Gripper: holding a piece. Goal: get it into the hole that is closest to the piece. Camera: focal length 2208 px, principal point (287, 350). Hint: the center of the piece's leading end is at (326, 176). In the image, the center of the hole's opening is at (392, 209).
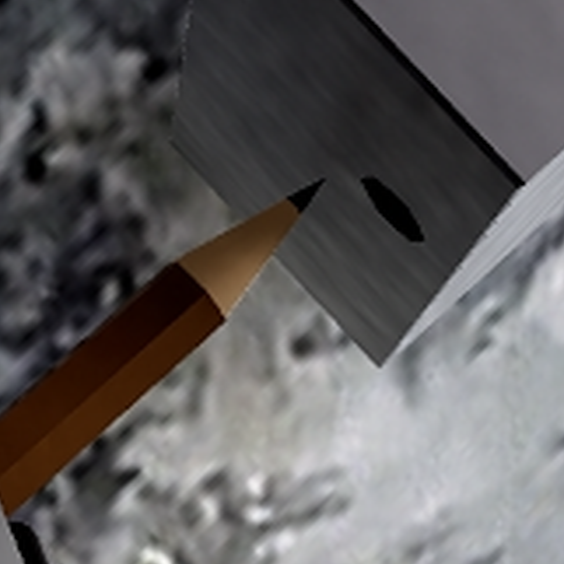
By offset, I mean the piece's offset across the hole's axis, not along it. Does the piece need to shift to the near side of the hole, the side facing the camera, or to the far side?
far
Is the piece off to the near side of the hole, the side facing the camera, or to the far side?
near
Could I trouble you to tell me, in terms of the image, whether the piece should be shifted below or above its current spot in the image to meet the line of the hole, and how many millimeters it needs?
Below, 5.9 mm
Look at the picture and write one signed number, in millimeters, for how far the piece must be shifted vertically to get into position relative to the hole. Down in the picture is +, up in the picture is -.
+5.9 mm
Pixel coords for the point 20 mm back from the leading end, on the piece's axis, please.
(153, 331)
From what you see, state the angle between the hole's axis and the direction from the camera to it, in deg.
74
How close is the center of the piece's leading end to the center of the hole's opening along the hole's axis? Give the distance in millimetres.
3.3 mm
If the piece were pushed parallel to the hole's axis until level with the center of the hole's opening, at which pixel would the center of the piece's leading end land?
(354, 152)
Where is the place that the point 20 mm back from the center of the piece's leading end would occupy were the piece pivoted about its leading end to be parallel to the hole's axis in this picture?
(152, 329)
